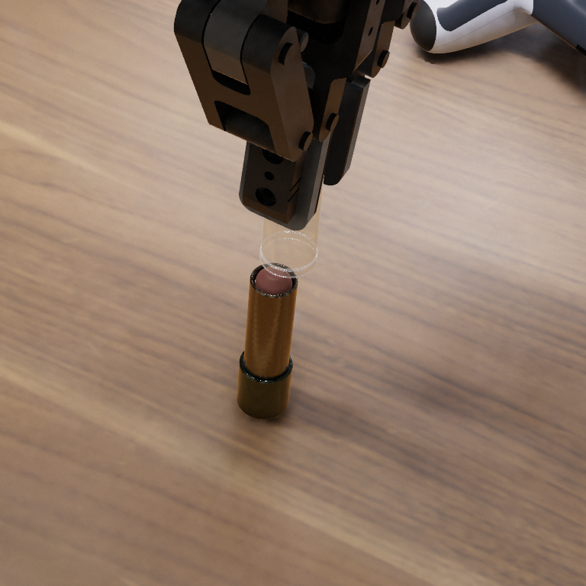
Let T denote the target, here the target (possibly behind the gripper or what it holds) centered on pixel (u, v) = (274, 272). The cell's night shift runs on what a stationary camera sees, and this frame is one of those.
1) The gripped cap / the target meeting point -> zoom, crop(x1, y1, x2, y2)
crop(250, 210, 350, 310)
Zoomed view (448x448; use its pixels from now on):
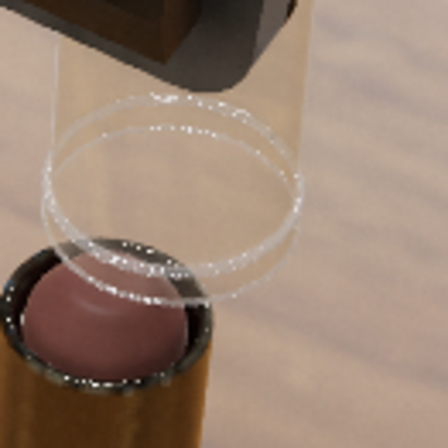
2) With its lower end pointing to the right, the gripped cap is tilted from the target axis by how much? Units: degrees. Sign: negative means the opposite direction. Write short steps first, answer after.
Lower end at [171, 215]
10 mm back along its center line: [179, 109]
If it were straight, that would be at [182, 111]
The difference has a component of 3.2 px to the left
At about 14.64 px/mm, that's 3.2 / 14.64 = 0.2 mm
Its rear end leans asin(0.2 / 10) = 1° that way, so its lower end points to the right
Answer: 1
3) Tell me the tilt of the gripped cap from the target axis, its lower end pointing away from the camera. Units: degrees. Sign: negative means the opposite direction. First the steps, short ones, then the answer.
If it were straight, the gripped cap would be seen about 46° from end-on
It's seen about 47° from end-on
Its rear end leans 47 - 46 = 1° further from the camera, so its lower end points nearer to the camera
Answer: -1
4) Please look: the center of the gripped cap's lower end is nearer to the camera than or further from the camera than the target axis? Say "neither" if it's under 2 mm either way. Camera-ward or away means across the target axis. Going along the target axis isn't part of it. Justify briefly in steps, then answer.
Lower end at [171, 215], target at [110, 280]
Gap along the axis ≈ 1.8 mm
Pushed straight on, it lands at [169, 234]
Its miss has a component of 51.8 px further from the camera
Scale that way ≈ 10.11 px/mm
Offset = 51.8 / 10.11 = 5.1 mm
Answer: further
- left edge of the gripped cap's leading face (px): [41, 204]
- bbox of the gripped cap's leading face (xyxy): [42, 128, 300, 306]
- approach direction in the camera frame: [-0.08, 0.70, 0.71]
